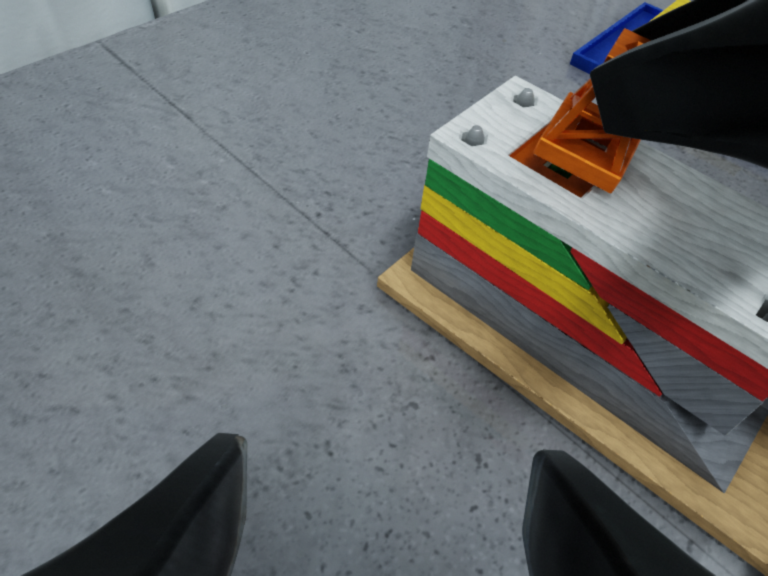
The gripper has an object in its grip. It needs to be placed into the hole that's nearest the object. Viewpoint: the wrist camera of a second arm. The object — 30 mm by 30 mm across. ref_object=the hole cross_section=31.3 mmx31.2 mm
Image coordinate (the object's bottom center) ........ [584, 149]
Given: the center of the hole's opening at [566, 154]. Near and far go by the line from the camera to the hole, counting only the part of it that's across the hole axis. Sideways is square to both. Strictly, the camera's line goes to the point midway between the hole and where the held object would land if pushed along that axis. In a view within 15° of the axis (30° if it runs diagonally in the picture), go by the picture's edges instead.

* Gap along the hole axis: 5.7 mm
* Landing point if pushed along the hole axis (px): [579, 162]
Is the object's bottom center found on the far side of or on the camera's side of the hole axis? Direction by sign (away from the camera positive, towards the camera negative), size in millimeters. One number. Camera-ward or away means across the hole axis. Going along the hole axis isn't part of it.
-2.0
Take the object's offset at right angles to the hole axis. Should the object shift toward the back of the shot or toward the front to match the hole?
Toward the back
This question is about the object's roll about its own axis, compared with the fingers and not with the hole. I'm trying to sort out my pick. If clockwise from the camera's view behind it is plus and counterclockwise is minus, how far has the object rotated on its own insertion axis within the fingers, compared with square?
-12°
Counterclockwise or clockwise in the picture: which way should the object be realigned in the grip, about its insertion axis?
clockwise
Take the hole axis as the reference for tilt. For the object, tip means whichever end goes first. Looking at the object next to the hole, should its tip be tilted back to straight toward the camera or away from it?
Its tip should be tilted back toward the camera.
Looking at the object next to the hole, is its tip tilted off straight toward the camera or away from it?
Its tip is tilted off away from the camera.
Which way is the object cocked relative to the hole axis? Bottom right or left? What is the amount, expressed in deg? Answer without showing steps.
Left, 7°
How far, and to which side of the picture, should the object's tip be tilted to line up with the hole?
7° to the right
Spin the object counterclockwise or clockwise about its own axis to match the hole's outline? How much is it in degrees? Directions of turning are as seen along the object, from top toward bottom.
Clockwise, 12°
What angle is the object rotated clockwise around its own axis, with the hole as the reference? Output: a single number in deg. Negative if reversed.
-12
